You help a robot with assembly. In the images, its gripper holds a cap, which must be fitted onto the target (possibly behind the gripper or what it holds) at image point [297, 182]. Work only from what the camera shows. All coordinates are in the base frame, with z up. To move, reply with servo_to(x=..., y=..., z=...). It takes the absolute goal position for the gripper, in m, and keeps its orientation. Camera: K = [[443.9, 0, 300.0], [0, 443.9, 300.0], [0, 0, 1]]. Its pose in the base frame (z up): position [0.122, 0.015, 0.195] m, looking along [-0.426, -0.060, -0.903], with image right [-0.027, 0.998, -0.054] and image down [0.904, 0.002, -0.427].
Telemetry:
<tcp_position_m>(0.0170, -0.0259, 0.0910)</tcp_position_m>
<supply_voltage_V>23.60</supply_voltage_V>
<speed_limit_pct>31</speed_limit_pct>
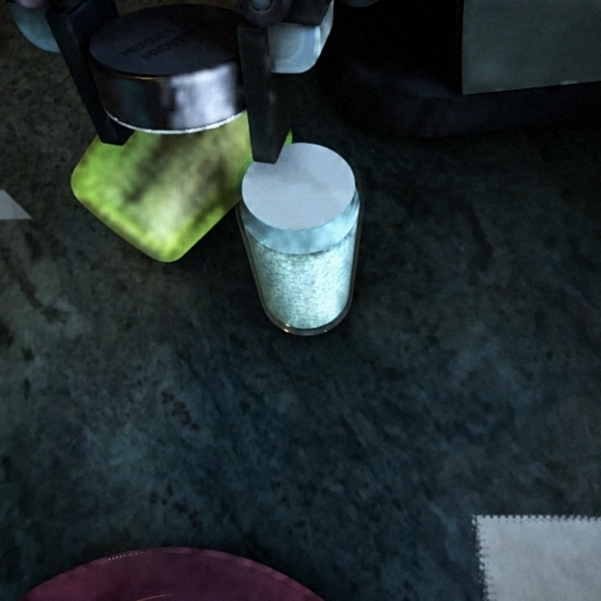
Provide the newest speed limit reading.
31%
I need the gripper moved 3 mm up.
servo_to(x=0.0170, y=-0.0259, z=0.0940)
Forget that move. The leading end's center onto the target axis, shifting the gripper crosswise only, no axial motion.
servo_to(x=0.0288, y=0.0052, z=0.0910)
